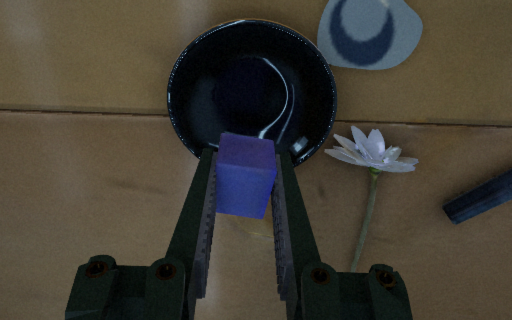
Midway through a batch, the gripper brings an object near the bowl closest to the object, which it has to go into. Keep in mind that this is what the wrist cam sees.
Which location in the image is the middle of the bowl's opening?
(252, 109)
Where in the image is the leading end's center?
(242, 158)
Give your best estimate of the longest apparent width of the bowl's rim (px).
161
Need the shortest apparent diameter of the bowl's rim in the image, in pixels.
147
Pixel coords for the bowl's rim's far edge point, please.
(252, 175)
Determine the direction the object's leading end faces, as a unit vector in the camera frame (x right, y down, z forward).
[-0.01, -0.54, 0.84]
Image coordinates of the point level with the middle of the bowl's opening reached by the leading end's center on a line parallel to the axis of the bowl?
(242, 133)
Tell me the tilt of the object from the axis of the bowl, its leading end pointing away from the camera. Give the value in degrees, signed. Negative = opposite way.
0
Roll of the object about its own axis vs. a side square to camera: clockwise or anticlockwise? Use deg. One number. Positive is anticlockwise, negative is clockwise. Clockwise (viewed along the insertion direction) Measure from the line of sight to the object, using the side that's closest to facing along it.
-9
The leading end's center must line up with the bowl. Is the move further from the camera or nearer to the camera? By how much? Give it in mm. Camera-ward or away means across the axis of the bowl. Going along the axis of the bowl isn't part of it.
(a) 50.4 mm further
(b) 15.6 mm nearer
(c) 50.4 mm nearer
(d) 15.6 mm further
b
